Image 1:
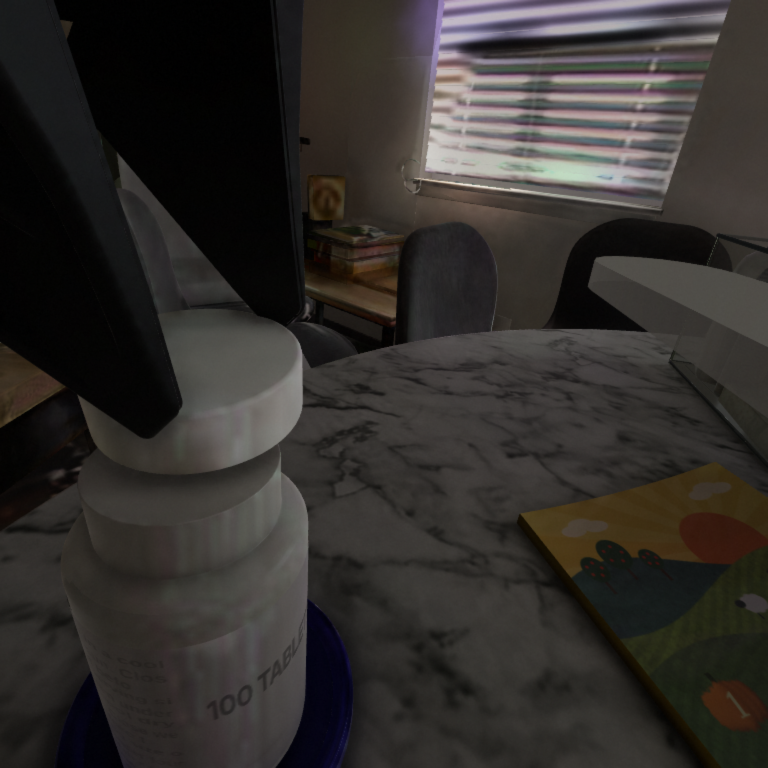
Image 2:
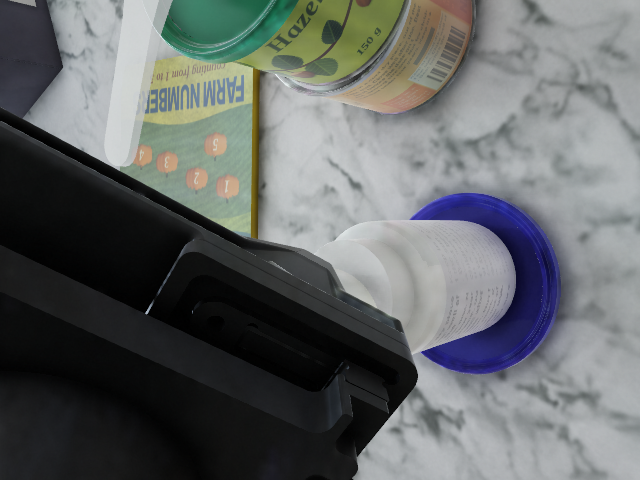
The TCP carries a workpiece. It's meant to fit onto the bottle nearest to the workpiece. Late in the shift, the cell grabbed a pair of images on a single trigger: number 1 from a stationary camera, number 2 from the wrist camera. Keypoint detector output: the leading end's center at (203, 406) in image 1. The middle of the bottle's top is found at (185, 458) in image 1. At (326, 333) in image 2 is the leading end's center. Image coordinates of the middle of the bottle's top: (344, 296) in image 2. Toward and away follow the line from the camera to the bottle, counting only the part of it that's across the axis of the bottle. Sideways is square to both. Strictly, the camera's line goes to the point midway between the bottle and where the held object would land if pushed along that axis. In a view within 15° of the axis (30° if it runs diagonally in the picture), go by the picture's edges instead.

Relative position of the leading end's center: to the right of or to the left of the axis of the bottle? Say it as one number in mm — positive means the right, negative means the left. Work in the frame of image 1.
5.1
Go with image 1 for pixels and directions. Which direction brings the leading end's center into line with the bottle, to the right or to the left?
left
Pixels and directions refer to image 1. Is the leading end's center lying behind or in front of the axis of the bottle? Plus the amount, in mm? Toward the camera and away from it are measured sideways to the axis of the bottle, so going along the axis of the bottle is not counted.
behind, 12.6 mm
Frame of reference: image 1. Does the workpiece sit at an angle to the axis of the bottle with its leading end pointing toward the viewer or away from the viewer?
away
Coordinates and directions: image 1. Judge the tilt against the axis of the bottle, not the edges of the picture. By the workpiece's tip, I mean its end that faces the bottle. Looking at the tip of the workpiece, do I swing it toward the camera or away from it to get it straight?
Toward
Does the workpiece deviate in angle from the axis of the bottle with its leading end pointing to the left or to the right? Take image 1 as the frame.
right
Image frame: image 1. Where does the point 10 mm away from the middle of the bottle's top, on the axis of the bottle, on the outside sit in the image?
(180, 419)
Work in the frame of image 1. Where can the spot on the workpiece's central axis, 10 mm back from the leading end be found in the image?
(196, 370)
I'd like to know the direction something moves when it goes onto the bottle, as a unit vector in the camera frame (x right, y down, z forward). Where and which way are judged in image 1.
[-0.08, 0.89, 0.45]
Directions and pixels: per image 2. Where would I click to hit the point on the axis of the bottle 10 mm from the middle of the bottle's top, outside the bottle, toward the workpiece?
(326, 299)
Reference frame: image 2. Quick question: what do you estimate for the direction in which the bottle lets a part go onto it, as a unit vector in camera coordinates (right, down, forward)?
[0.63, -0.03, 0.78]
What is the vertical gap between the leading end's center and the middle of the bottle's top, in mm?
5.4 mm
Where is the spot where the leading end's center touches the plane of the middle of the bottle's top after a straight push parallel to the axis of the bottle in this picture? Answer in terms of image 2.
(335, 331)
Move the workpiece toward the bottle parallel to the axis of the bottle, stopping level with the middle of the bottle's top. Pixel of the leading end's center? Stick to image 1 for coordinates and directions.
(205, 425)
